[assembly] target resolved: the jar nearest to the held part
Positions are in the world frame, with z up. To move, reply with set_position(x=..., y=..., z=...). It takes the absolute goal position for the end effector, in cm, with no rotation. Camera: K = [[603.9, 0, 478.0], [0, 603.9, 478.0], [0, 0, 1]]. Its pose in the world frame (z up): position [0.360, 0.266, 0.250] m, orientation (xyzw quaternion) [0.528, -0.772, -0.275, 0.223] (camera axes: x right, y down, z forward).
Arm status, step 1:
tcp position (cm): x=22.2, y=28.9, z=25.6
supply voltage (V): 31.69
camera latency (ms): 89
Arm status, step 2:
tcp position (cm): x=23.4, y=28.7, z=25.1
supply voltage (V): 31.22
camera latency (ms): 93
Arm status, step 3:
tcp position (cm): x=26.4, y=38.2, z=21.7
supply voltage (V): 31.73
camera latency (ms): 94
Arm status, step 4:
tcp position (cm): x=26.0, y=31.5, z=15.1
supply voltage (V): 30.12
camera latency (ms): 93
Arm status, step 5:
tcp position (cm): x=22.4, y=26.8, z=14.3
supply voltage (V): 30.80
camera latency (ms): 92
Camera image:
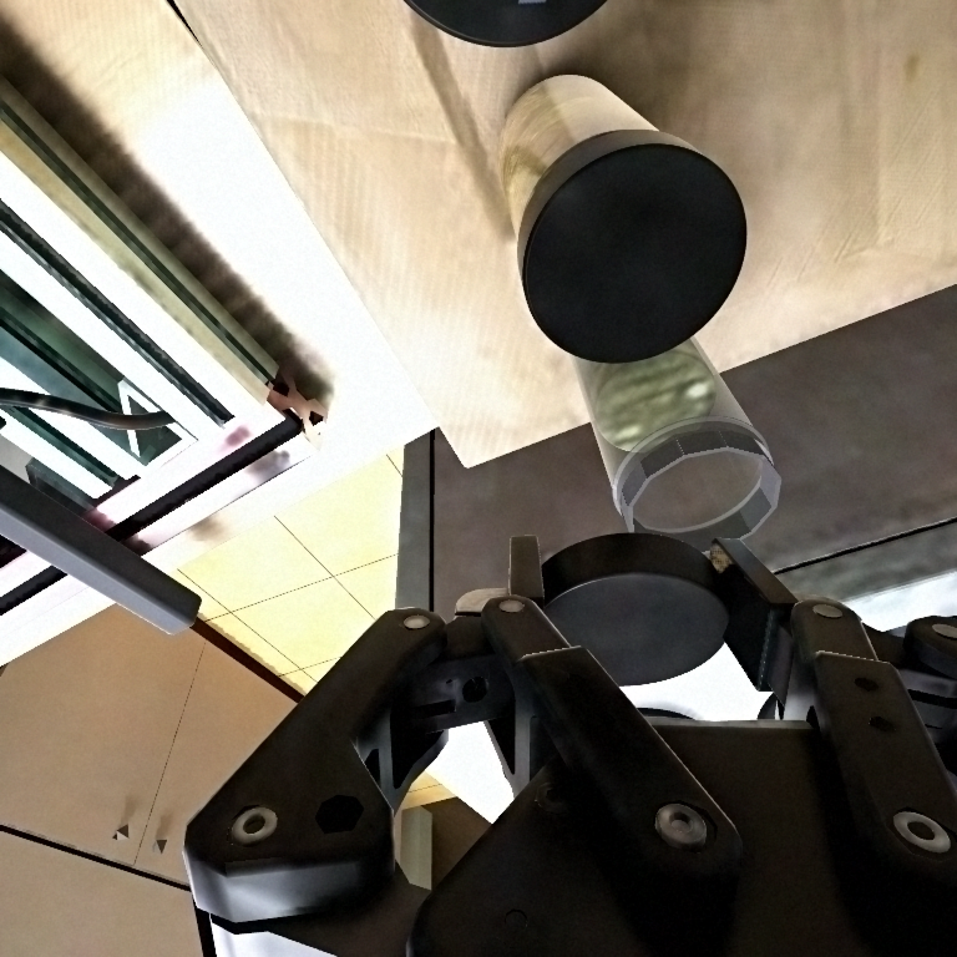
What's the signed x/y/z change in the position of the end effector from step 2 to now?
x=-1.0, y=-1.9, z=-10.8
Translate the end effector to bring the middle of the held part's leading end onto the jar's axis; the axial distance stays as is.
set_position(x=22.3, y=23.9, z=14.3)
